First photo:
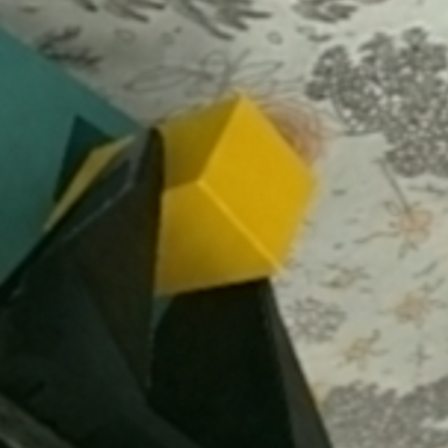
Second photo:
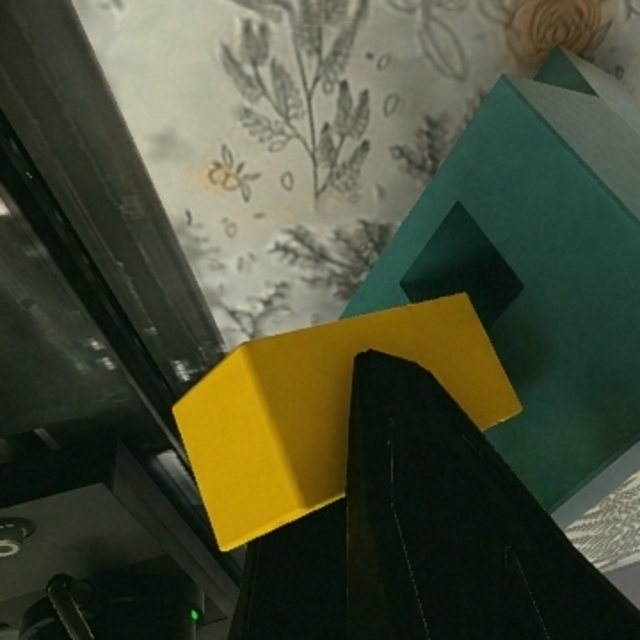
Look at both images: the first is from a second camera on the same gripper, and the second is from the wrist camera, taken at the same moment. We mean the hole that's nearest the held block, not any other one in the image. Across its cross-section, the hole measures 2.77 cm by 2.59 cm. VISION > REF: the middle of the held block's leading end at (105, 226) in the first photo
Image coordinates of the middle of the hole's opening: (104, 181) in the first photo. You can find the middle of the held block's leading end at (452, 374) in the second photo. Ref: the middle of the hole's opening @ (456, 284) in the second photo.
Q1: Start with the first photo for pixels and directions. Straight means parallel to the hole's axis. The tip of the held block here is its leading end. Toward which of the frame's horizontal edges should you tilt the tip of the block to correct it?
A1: Toward the bottom edge
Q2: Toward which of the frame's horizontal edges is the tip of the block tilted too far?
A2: Toward the top edge
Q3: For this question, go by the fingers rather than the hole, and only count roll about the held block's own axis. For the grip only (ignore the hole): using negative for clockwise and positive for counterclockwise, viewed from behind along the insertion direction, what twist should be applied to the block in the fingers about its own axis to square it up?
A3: 3°
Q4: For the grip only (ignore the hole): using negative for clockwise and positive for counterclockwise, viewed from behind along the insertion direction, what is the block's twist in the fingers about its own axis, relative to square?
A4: -3°
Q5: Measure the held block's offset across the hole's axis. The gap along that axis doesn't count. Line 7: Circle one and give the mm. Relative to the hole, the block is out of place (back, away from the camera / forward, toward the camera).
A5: Forward, toward the camera, 16.4 mm
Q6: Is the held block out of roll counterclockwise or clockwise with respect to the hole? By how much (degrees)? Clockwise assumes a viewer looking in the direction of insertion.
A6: 15° clockwise
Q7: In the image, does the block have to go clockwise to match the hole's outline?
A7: No.
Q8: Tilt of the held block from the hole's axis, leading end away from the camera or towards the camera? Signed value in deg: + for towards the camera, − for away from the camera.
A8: -4
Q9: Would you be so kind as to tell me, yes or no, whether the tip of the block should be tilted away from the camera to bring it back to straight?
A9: No
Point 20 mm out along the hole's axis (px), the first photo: (158, 159)
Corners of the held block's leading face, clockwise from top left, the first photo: (91, 151), (163, 224), (119, 303), (41, 229)
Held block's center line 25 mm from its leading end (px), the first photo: (177, 206)
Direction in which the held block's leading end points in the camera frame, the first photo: [-0.60, 0.25, 0.76]
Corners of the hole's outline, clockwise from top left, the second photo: (458, 199), (525, 286), (454, 369), (398, 283)
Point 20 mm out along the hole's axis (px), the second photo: (388, 291)
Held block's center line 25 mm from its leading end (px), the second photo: (358, 407)
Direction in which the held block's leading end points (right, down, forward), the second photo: [0.67, -0.10, 0.73]
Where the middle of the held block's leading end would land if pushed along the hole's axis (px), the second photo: (490, 366)
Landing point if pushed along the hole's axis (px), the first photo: (73, 237)
